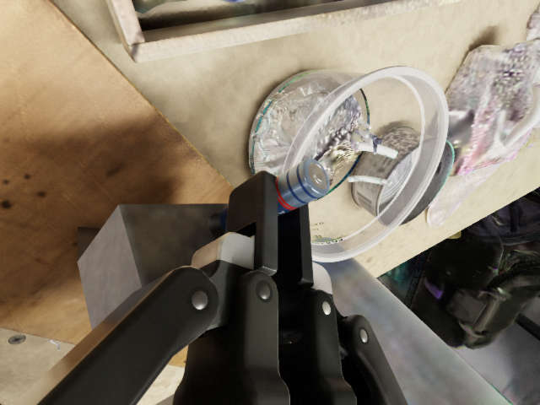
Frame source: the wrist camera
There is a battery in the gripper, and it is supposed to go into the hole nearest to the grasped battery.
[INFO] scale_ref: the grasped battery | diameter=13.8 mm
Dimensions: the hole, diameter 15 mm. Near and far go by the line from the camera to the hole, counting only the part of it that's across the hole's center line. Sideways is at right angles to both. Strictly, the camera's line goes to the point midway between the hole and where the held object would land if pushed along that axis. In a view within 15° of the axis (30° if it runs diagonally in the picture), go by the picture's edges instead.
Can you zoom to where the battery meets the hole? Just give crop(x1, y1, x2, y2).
crop(180, 130, 330, 280)
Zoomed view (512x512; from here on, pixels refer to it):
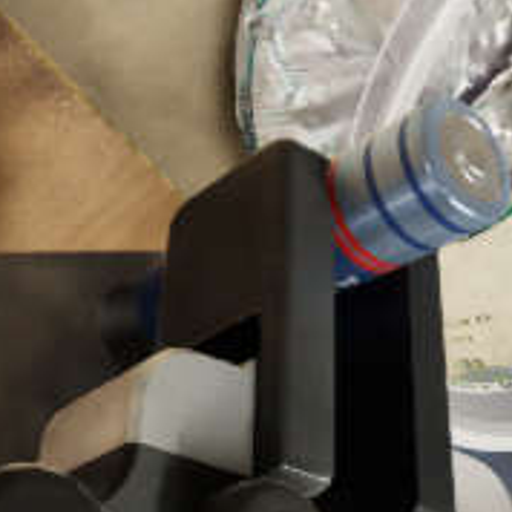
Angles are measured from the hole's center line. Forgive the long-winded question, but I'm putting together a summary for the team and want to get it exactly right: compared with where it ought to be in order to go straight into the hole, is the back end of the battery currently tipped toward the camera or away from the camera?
Toward
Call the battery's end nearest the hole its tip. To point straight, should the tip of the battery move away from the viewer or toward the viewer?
toward
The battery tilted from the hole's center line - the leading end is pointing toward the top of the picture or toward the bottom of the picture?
Up
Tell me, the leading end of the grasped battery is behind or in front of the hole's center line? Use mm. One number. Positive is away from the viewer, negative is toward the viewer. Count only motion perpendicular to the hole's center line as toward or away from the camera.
4
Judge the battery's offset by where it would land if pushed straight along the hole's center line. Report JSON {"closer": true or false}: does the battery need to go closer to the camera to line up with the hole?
{"closer": true}
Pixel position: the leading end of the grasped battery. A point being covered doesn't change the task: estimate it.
(177, 311)
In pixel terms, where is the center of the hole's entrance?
(148, 333)
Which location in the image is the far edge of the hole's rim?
(177, 308)
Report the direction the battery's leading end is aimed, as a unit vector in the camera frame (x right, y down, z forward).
[-0.67, 0.35, 0.65]
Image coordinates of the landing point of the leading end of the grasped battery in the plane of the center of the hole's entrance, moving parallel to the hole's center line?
(166, 320)
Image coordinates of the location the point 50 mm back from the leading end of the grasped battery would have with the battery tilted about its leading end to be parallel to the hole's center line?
(460, 73)
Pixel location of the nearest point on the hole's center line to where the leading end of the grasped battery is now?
(159, 324)
